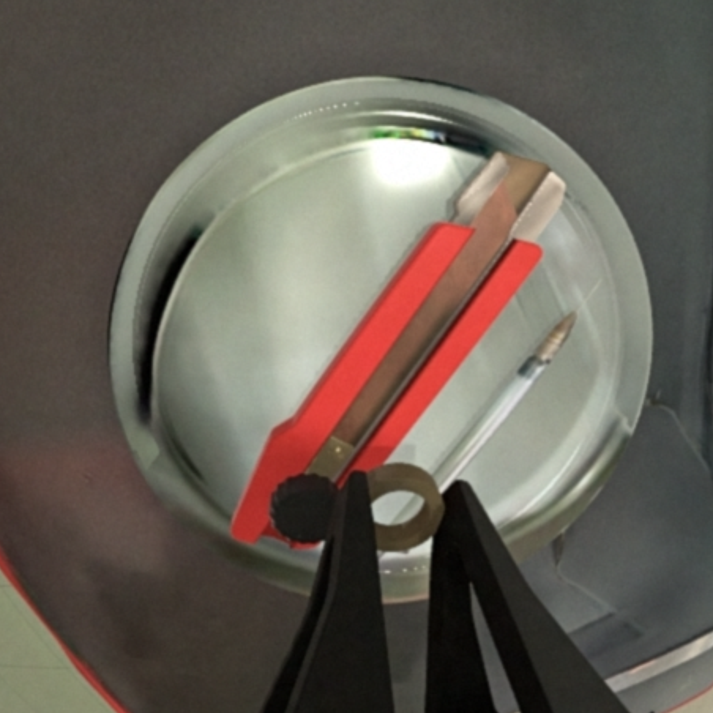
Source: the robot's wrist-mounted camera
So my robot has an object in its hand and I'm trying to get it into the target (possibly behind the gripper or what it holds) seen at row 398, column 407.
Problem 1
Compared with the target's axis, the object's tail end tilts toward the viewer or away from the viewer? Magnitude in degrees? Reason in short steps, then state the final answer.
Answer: If it were straight, the object would be seen about 39° from end-on
It's seen about 38° from end-on
Its tail end leans 39 - 38 = 1° toward the viewer, so its leading end points away from the viewer
=> Toward, 1°

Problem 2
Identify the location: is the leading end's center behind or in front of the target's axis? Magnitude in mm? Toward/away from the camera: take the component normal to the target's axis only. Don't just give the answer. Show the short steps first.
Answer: Leading end at (393, 500), target at (407, 398)
Gap along the axis ≈ 12.0 mm
Pushed straight in, it lands at (385, 474)
Its miss has a component of 64.5 px away from the viewer
Scale that way ≈ 3.15 px/mm
Offset = 64.5 / 3.15 = 20.5 mm
=> Behind, 20.5 mm

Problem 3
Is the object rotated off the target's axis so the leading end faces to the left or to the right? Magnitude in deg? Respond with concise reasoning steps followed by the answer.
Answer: Leading end at (393, 500)
10 mm back along its center line: (400, 524)
If it were straight, that would be at (400, 524)
The difference has a component of 0.8 px to the left
At about 4.1 px/mm, that's 0.8 / 4.1 = 0.2 mm
Its tail end leans asin(0.2 / 10) = 1° that way, so its leading end points to the right
=> Right, 1°

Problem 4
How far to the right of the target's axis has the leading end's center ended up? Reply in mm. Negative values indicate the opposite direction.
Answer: -12.7

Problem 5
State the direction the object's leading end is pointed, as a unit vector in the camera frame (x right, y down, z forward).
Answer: [-0.18, -0.38, 0.91]

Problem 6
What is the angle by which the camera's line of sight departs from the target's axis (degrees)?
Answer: 28°

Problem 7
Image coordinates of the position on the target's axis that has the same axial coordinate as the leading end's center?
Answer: (417, 419)
